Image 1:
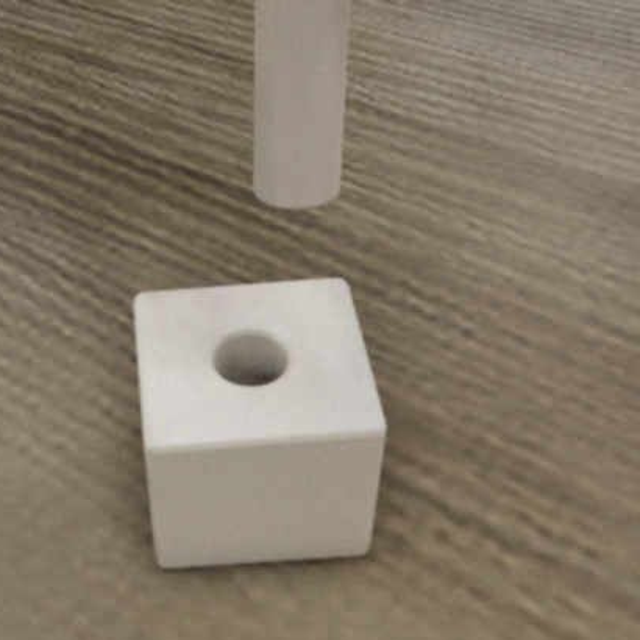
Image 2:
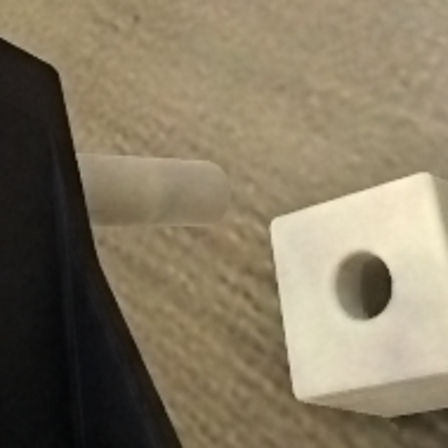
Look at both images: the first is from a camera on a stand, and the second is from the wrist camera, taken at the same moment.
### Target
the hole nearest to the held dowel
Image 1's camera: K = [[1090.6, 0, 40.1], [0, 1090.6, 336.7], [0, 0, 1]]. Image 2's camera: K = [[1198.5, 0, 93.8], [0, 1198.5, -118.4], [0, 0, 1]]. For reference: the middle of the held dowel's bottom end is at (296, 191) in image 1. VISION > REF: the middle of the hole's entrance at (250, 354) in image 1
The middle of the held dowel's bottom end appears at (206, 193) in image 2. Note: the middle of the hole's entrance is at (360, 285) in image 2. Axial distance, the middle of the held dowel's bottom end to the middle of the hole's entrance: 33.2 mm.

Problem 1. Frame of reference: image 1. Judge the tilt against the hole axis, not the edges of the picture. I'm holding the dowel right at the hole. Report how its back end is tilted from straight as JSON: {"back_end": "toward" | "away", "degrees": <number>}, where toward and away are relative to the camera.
{"back_end": "away", "degrees": 11}
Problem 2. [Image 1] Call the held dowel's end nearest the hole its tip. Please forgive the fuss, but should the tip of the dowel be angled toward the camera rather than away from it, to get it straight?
No
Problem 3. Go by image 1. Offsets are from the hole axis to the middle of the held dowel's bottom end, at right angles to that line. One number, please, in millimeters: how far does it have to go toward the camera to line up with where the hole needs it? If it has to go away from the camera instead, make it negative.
-7.5 mm
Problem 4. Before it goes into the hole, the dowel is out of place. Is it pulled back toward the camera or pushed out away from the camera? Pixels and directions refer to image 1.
Pulled back
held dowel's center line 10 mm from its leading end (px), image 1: (299, 102)
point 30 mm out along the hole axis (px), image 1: (251, 172)
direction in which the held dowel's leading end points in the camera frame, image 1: [0.10, 0.83, 0.55]
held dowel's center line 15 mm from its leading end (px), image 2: (139, 191)
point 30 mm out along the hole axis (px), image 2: (248, 249)
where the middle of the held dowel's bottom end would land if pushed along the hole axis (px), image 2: (330, 237)
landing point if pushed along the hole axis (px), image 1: (287, 398)
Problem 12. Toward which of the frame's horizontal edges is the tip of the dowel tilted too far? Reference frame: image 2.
Toward the top edge
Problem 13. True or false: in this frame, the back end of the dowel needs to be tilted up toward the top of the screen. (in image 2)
True
